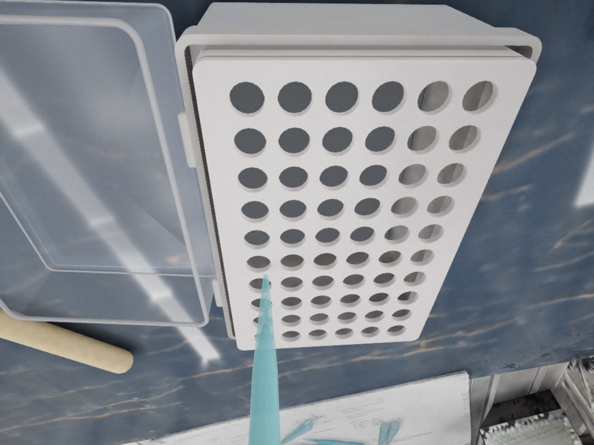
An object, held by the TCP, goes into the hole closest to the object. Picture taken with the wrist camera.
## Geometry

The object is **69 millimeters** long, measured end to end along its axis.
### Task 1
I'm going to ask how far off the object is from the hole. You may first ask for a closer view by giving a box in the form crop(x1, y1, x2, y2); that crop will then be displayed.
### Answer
crop(180, 230, 300, 350)
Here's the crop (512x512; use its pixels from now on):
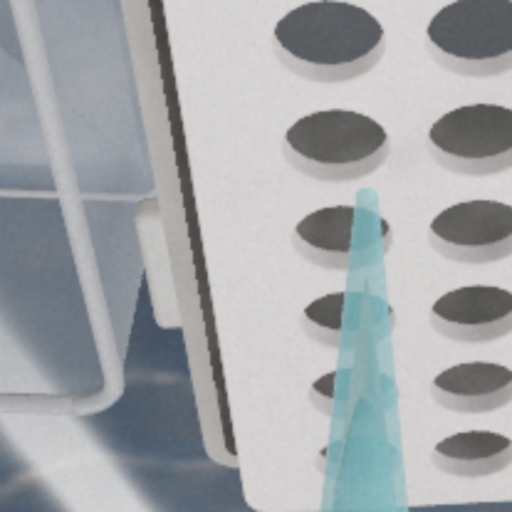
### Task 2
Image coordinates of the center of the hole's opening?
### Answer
(336, 148)
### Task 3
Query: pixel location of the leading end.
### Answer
(367, 194)
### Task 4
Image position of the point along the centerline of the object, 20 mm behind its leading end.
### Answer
(365, 433)
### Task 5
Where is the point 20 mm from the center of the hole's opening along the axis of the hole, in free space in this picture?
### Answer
(333, 379)
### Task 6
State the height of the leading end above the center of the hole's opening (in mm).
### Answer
2.7 mm
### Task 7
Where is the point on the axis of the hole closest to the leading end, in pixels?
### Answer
(335, 175)
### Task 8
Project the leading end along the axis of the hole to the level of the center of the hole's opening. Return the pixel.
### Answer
(366, 166)
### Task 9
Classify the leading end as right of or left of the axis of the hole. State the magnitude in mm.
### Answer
right, 2.3 mm
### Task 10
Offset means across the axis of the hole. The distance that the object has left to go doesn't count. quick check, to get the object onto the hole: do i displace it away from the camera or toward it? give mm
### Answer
toward the camera, 2.1 mm
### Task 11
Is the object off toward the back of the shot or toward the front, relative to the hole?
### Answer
Toward the back
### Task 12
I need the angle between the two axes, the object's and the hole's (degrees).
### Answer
1°
